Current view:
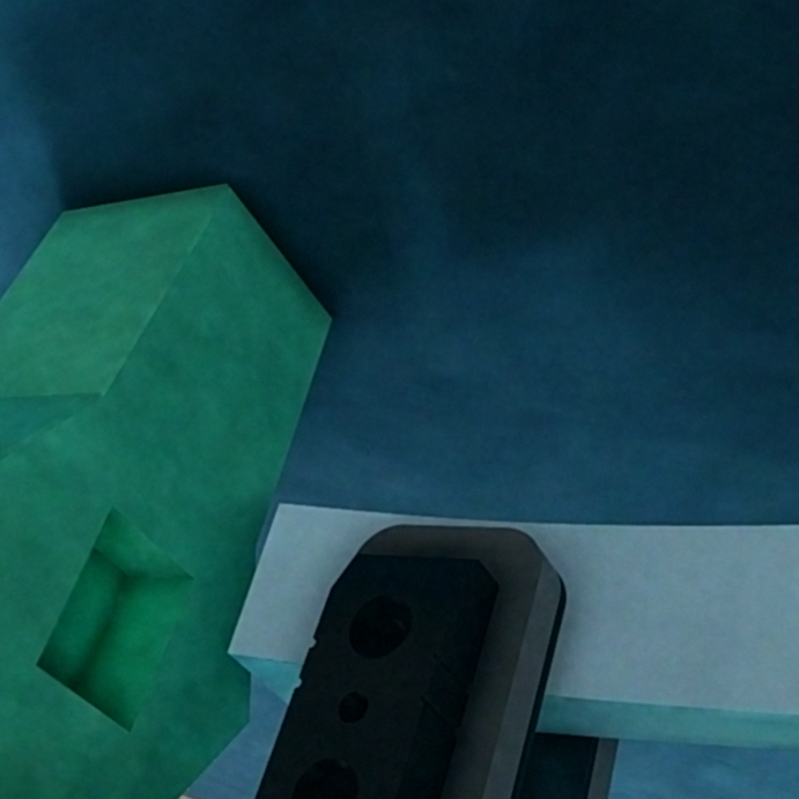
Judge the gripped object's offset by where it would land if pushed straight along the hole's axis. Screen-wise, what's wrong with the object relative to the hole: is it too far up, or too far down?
It's too far up on the screen.
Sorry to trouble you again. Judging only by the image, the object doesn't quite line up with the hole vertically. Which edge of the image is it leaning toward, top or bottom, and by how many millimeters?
Top, 2.7 mm
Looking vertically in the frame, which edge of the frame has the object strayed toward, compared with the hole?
The top edge
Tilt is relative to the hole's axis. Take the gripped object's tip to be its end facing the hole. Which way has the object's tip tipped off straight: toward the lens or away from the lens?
Toward the lens, by 1.9°.
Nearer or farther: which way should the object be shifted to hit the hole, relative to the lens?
Nearer
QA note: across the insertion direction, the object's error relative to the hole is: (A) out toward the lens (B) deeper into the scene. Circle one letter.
B
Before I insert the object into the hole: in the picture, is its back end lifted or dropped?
Lifted
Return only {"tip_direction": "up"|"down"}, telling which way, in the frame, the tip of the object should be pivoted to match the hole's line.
{"tip_direction": "up"}
